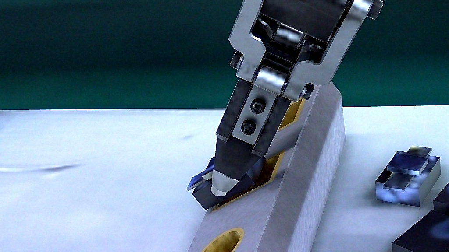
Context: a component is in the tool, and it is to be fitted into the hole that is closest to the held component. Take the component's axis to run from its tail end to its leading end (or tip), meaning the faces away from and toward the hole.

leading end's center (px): [235, 184]
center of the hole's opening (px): [248, 180]
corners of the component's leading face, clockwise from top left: [217, 184], [266, 158], [255, 184], [205, 210]
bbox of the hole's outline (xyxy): [217, 153, 280, 207]
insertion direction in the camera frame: [0.61, 0.75, 0.27]
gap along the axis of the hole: 1.7 mm
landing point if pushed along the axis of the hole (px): [238, 187]
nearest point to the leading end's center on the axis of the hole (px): [246, 177]
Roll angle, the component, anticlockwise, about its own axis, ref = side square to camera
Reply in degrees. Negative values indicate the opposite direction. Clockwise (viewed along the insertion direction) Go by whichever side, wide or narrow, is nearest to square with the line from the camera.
-32
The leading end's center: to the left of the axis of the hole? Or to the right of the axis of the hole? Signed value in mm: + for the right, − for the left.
-4.9
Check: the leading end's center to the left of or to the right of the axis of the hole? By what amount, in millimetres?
left, 4.9 mm
